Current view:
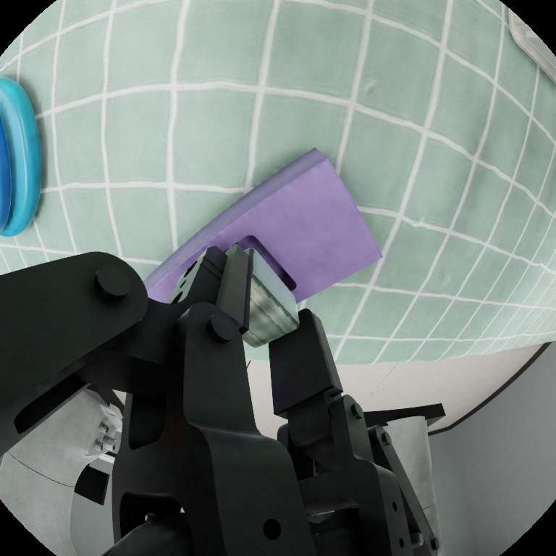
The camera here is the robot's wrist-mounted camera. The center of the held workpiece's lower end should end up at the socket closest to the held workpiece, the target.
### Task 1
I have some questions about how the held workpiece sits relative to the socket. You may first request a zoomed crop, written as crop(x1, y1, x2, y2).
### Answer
crop(170, 160, 330, 320)
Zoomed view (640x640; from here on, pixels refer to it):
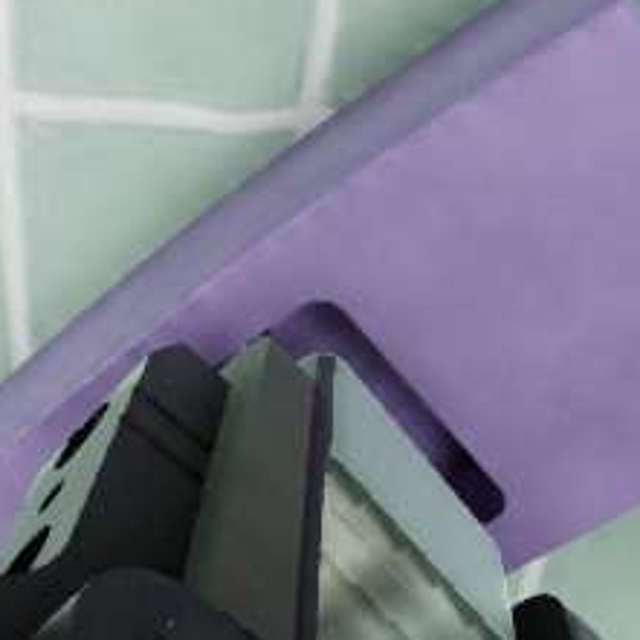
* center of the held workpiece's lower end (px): (333,501)
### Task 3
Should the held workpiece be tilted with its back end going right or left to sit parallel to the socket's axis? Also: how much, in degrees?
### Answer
3° left
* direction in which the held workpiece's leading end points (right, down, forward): [-0.06, -0.57, 0.82]
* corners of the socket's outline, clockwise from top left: (146,415), (324,288), (516,507), (344,600)
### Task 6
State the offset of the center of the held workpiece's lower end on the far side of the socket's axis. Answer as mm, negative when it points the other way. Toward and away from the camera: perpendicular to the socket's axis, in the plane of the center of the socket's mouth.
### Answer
2.0
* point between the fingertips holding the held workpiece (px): (364,598)
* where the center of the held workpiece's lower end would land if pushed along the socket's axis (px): (336,477)
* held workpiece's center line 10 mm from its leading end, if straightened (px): (325,569)
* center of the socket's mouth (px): (335,462)
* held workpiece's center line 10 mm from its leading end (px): (331,565)
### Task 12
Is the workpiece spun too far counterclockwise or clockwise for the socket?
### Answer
Clockwise
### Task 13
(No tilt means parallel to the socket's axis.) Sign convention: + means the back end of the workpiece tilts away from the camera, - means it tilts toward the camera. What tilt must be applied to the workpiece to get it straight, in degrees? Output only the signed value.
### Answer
+3
